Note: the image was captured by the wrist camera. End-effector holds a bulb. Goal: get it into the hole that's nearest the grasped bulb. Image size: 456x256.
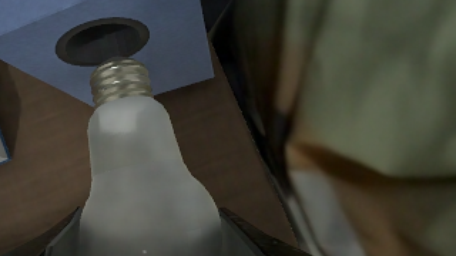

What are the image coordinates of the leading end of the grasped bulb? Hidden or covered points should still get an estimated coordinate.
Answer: (115, 60)
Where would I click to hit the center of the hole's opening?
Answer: (103, 45)
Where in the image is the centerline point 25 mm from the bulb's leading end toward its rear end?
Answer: (126, 115)
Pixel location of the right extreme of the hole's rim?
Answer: (140, 37)
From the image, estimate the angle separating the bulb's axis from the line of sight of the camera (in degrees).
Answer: 65
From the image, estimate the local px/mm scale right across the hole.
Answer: 2.5
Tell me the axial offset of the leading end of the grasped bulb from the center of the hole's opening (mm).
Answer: 1.9
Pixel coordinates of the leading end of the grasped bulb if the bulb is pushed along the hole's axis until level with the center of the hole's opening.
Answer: (114, 56)
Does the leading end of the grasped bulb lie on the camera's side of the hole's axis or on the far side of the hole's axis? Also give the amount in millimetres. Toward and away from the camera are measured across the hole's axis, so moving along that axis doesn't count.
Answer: 12.7 mm to the far side
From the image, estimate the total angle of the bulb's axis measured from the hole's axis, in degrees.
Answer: 1
